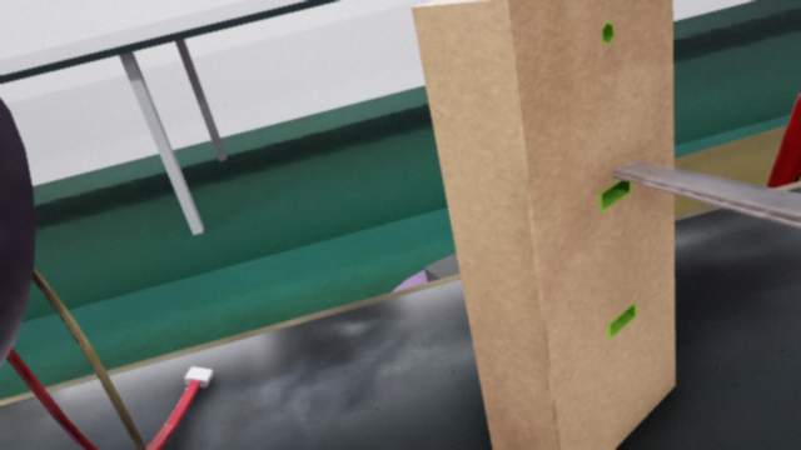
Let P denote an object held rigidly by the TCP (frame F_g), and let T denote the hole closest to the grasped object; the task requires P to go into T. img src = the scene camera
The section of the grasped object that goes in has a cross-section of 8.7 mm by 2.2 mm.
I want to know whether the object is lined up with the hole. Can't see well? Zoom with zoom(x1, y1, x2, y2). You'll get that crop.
zoom(461, 50, 801, 390)
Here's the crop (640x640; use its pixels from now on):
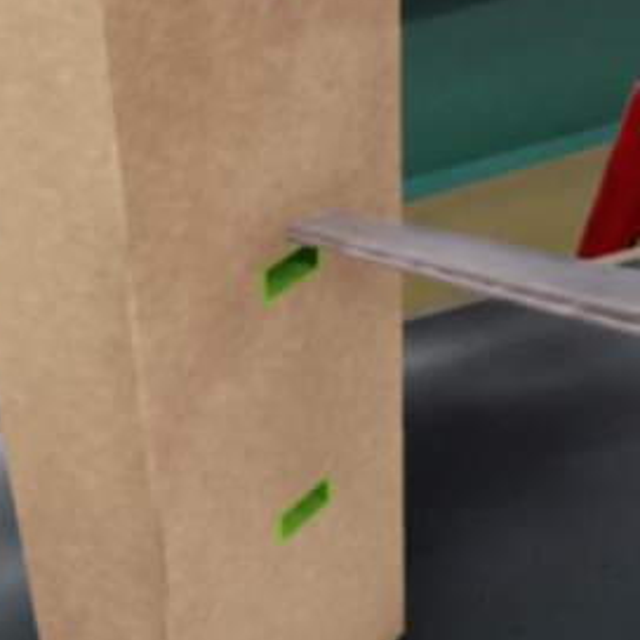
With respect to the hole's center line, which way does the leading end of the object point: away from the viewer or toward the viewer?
Away
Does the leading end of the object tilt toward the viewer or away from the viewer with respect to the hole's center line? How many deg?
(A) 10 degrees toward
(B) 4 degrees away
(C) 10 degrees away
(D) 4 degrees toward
C
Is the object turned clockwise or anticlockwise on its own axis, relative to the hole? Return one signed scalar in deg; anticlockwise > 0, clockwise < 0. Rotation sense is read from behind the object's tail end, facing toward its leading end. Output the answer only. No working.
-9
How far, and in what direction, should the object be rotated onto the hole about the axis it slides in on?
9 degrees counterclockwise
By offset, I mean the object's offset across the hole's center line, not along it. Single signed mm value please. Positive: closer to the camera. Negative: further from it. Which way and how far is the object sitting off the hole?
5
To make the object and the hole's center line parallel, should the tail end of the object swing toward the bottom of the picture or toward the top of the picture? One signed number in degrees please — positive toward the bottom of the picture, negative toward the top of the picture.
-4
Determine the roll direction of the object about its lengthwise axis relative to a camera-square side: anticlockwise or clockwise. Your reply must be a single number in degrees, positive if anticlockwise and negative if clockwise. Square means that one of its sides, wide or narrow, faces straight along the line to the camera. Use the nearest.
+20
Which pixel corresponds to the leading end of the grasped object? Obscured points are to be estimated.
(313, 224)
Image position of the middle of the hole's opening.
(292, 268)
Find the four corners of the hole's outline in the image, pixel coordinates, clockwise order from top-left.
(265, 271), (316, 237), (318, 266), (267, 300)
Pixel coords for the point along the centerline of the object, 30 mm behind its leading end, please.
(591, 291)
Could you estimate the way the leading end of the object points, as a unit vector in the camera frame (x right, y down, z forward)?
[-0.47, -0.27, 0.84]
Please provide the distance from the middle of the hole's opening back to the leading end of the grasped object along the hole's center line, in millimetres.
4 mm
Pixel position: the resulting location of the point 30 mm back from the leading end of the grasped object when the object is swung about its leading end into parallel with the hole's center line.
(624, 274)
